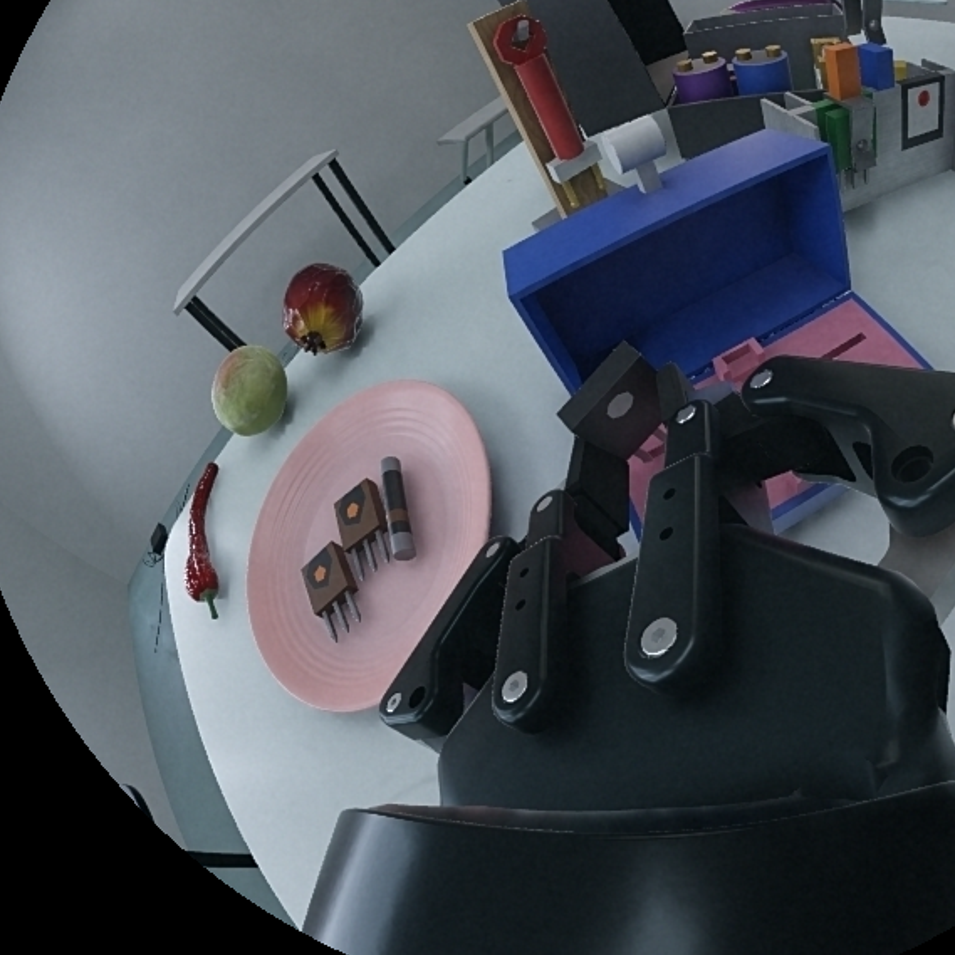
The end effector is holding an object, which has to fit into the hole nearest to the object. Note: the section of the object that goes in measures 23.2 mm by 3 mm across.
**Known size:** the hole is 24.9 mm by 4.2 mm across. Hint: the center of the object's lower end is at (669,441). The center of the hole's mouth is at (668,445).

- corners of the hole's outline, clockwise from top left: (638,455), (694,427), (698,435), (642,464)
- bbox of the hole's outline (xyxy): [638, 427, 698, 464]
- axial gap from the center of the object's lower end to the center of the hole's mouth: 5.4 mm
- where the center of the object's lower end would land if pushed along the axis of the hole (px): (672,447)
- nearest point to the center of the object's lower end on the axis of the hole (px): (665,439)
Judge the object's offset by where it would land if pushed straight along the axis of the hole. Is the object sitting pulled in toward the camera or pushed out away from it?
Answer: Pulled in toward the camera, 1.6 mm.
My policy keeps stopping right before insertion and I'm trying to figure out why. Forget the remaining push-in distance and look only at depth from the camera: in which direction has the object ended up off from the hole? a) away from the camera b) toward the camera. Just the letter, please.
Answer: b
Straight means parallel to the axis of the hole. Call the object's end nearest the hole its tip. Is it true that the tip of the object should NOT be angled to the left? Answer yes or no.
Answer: no
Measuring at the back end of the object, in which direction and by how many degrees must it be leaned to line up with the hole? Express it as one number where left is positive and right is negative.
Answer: -12°
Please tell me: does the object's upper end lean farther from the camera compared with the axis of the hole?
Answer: no
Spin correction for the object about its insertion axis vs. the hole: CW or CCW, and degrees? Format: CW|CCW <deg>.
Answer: CW 16
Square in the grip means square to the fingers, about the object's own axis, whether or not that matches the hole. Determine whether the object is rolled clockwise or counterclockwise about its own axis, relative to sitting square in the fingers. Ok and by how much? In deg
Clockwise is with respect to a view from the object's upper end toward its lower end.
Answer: 18 degrees counterclockwise
